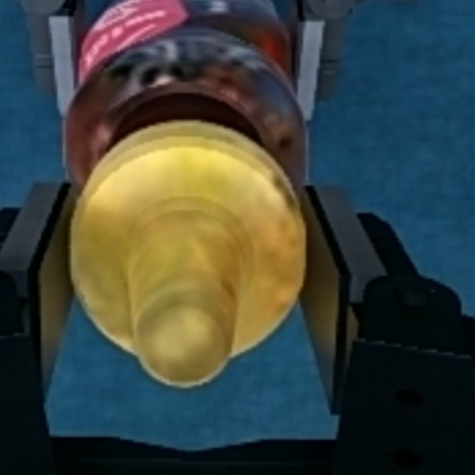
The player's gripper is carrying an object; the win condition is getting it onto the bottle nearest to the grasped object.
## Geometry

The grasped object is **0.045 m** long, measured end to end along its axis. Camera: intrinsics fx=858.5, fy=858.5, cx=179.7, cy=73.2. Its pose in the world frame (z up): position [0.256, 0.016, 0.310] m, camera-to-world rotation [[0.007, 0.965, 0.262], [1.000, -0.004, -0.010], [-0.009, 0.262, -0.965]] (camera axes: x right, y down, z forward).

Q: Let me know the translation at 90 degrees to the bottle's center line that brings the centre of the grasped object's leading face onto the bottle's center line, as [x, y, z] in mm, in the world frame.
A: [-0.1, -0.6, 0.0]
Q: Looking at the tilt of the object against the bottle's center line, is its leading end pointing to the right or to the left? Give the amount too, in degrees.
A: 0°
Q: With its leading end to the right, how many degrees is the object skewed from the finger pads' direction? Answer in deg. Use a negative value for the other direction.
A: 1
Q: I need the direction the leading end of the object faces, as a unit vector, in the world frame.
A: [0.13, 0.01, -0.99]
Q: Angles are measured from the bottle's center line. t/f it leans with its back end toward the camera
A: true
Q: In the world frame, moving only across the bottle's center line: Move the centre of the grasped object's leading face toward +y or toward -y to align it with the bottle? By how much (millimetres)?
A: -y, 0.6 mm
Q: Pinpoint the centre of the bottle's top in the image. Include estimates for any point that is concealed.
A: (185, 188)
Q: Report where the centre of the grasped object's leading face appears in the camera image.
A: (187, 228)
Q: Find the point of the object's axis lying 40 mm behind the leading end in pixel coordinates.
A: (185, 316)
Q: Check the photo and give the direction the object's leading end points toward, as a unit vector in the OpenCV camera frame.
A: [0.01, -0.13, 0.99]
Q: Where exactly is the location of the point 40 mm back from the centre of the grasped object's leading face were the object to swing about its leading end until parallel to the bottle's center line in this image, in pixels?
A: (187, 350)
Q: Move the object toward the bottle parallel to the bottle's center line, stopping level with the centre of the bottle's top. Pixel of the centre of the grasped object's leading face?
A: (187, 188)
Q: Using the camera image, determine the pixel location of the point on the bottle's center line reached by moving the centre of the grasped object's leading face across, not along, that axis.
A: (184, 227)
